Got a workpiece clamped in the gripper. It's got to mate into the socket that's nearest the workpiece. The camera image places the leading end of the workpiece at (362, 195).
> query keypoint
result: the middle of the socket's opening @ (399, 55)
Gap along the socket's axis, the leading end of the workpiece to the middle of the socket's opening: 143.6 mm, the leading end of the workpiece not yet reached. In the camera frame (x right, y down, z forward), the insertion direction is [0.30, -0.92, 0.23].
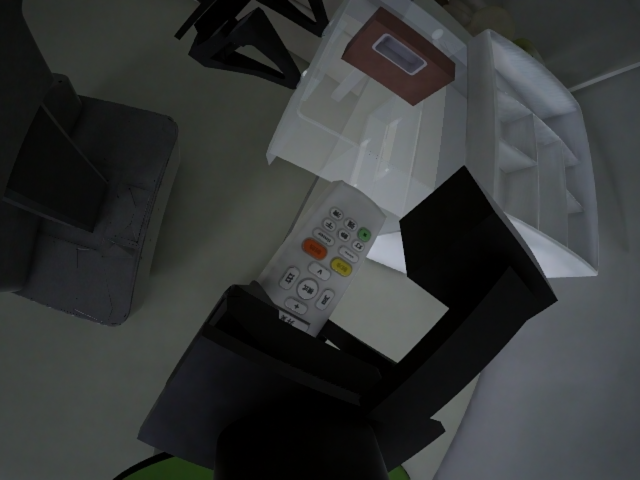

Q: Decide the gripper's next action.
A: Swing the workpiece's tail end 16.7° right and 9.3° to the near side, pivoting on its leading end. Then guide it straight in.

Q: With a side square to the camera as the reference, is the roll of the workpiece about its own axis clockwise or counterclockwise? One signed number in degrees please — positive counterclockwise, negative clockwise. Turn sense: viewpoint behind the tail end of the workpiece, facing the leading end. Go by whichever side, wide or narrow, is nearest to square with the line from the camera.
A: -21.5
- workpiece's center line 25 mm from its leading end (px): (340, 228)
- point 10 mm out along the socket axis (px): (398, 61)
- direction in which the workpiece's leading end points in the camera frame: [0.56, -0.83, 0.04]
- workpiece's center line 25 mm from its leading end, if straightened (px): (351, 232)
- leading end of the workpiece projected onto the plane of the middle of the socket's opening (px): (400, 54)
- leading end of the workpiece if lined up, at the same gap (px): (361, 195)
